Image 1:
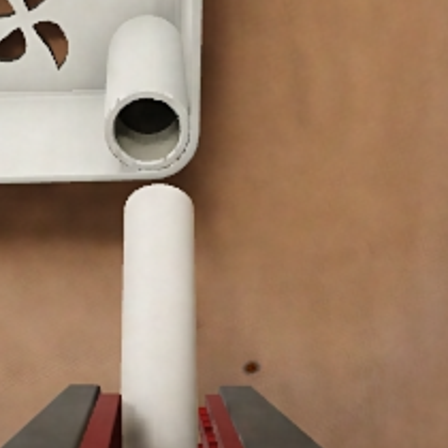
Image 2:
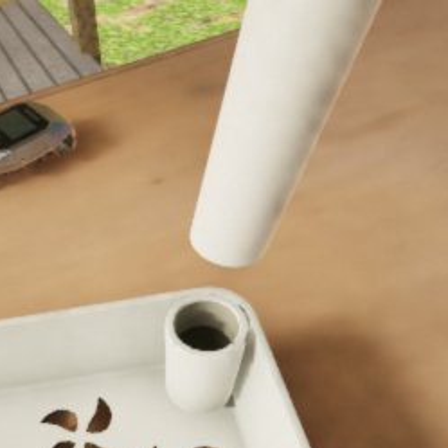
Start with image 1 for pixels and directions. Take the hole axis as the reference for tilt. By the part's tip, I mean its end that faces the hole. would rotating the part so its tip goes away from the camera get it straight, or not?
yes
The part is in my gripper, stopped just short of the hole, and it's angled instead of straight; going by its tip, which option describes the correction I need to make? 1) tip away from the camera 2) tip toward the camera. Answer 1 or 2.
1
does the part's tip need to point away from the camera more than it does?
yes
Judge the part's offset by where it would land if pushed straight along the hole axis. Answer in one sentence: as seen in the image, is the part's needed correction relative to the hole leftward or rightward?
Its needed correction is leftward.
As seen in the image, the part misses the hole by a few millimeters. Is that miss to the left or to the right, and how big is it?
To the right, 2.1 mm
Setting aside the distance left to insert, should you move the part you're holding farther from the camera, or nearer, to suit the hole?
Nearer
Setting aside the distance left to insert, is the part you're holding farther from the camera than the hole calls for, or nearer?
Farther
